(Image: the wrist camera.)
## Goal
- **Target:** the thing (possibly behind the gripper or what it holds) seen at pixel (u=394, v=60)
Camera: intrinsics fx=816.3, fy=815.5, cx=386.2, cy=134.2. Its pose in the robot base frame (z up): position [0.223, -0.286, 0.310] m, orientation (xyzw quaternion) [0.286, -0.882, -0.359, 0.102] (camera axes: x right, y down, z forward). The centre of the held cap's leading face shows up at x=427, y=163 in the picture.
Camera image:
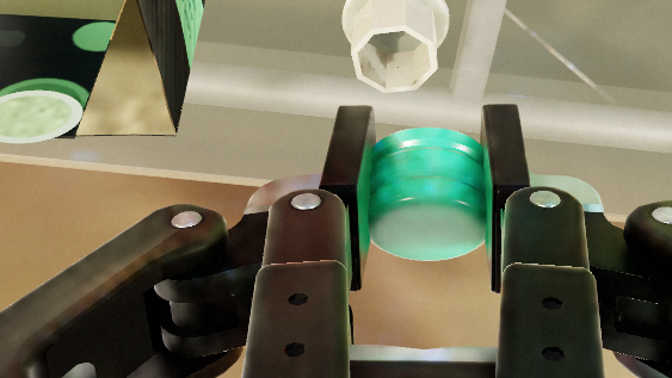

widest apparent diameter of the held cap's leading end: 124 px
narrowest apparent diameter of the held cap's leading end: 70 px
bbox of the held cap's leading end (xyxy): [365, 125, 489, 196]
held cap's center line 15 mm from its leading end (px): x=427, y=226
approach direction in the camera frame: [0.02, -0.69, 0.72]
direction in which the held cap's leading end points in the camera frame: [0.03, -0.80, 0.60]
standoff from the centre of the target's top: 30 mm
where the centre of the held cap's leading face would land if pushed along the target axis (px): x=425, y=70
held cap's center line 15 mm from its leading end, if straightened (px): x=428, y=218
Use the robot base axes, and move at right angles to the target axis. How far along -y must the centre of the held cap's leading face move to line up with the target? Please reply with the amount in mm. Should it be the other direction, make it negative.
-2
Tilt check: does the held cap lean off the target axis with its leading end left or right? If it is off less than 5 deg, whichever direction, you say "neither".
neither
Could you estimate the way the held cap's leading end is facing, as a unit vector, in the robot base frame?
[0.10, -0.14, -0.99]
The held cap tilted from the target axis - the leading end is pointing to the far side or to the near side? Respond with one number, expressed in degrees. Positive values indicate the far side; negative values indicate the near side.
-10
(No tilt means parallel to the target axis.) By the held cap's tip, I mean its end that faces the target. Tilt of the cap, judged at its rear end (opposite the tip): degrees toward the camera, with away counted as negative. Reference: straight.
-10°
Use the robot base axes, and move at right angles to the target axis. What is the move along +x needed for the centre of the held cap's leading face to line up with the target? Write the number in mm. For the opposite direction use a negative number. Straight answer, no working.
8
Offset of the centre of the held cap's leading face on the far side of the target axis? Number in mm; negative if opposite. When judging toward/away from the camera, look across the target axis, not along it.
3
